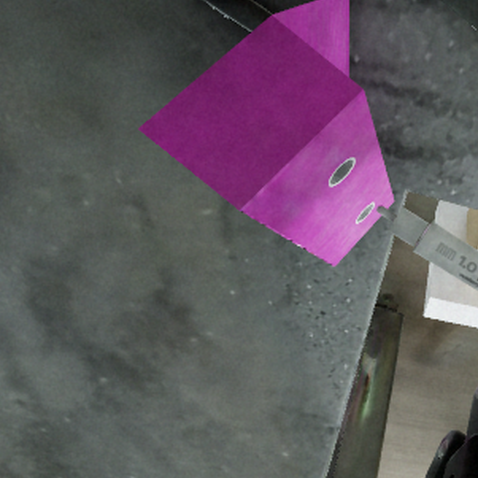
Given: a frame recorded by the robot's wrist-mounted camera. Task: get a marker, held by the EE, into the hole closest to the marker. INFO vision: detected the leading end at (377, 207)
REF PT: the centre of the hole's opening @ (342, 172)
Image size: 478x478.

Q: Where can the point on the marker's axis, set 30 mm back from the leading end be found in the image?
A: (453, 255)
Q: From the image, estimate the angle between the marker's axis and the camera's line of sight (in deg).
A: 87 degrees
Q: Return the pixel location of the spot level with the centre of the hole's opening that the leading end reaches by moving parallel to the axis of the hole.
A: (332, 171)
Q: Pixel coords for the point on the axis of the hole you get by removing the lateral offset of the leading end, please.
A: (384, 206)
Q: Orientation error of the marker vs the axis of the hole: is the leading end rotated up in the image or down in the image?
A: down
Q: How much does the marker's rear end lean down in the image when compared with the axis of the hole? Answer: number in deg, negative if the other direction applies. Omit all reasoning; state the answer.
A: -7
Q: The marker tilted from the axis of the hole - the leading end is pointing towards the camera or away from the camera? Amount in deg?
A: towards, 9 degrees
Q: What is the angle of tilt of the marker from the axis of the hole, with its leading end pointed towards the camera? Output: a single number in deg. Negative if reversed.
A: +9
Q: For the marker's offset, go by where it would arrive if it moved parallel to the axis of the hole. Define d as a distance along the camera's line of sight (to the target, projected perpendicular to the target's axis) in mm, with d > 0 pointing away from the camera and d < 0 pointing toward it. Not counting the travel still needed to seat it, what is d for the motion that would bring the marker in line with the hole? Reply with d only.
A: 7.7
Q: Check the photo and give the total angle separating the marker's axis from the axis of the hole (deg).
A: 11 degrees
